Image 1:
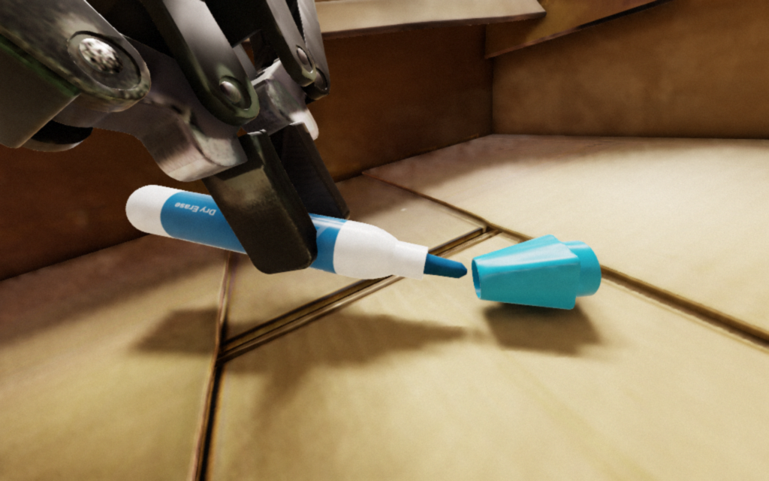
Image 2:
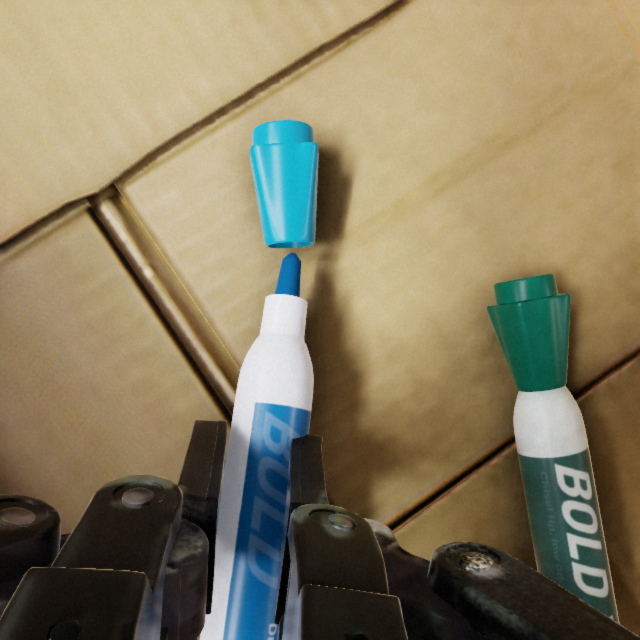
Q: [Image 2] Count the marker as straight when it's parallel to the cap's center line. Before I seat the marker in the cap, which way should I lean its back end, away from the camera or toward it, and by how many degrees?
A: Away from the camera, by 15 degrees.
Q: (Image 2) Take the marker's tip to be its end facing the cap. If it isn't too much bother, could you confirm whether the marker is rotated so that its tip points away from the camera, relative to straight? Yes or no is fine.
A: Yes
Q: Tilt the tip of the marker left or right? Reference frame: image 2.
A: Left
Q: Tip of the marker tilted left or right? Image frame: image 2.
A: Right
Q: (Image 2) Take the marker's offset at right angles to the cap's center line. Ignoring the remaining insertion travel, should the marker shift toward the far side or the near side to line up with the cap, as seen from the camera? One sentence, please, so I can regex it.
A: It should shift toward the far side.
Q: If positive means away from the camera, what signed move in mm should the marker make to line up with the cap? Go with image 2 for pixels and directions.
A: +2.9 mm
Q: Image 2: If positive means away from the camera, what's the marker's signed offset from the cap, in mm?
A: -2.9 mm
